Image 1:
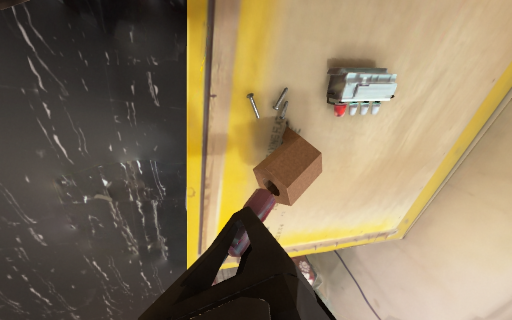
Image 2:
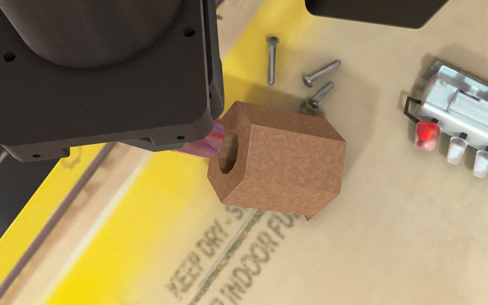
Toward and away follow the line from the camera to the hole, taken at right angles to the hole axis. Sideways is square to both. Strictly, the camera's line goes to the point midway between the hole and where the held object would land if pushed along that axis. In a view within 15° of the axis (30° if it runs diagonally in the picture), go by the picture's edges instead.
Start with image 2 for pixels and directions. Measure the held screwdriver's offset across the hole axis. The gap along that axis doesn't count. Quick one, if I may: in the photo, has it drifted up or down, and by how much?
Up, 5.2 mm
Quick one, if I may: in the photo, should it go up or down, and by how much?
Down, 5.2 mm
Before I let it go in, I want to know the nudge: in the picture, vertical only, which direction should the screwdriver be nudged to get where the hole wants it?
Down
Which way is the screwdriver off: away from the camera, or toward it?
toward
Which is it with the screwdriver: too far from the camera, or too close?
Too close to the camera, 5.7 mm.
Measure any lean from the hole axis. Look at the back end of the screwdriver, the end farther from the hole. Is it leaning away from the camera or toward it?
Toward it
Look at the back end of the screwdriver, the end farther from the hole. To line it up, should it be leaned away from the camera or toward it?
Away
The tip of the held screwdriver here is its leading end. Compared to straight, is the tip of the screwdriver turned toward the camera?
No
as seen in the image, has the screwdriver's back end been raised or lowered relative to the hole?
it's been raised.
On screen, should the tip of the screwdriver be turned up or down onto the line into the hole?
up
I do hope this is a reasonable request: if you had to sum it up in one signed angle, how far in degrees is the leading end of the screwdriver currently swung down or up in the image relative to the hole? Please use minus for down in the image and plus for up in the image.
-3.4°
